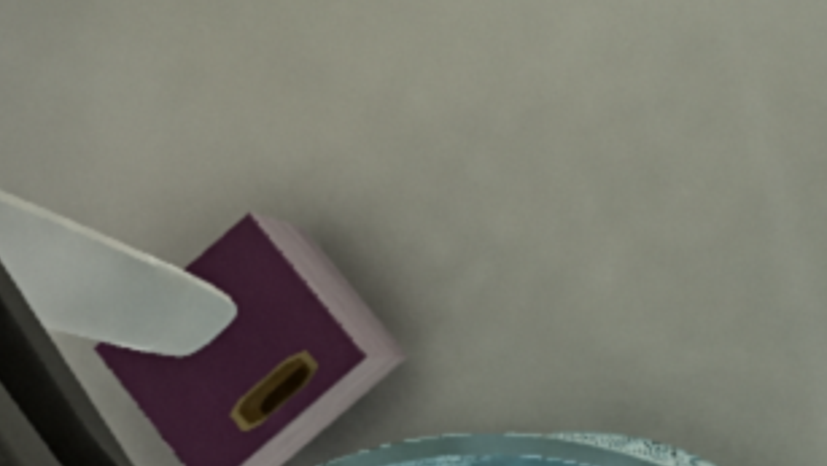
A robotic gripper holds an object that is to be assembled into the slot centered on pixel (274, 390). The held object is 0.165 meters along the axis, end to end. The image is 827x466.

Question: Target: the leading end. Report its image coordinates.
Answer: (213, 329)
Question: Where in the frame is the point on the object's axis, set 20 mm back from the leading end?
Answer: (146, 305)
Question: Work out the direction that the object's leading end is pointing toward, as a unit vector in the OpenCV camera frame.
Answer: [0.34, 0.26, 0.90]
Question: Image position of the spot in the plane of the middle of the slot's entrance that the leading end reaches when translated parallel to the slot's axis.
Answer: (274, 331)
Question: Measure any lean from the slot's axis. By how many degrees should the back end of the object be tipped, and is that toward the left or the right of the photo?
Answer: 7.2°, toward the right.
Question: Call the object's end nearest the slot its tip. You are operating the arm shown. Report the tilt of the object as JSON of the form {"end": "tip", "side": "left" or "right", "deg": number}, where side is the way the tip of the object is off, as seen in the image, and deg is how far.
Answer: {"end": "tip", "side": "right", "deg": 7.2}
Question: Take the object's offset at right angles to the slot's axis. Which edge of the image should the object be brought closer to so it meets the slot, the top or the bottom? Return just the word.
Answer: bottom
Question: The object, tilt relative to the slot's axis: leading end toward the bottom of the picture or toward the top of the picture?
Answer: Down
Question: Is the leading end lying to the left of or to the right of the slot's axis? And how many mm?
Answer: 0 mm
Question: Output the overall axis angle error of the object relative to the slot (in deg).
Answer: 10.4
